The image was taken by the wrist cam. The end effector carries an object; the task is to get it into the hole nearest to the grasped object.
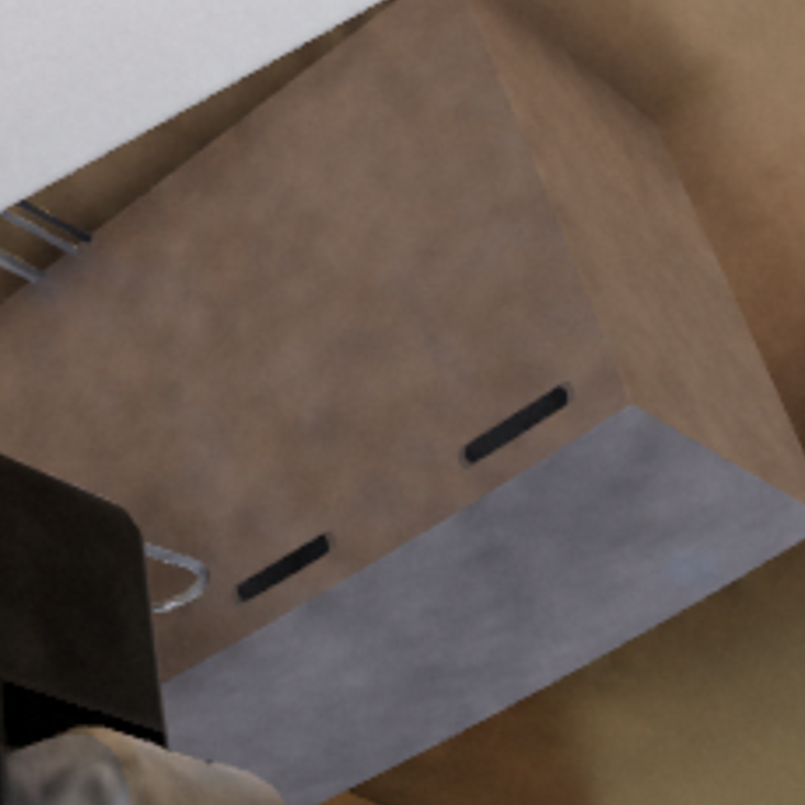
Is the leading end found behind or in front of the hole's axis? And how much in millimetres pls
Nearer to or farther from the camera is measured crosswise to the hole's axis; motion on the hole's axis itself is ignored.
0.2 mm behind
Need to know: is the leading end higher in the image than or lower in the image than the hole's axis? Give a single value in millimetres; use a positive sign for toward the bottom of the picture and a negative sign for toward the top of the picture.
5.4
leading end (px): (192, 597)
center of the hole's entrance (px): (282, 569)
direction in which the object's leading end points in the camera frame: [0.66, 0.41, 0.64]
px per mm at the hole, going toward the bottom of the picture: 10.3
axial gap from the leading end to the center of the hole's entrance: 9.9 mm
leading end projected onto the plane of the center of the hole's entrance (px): (262, 621)
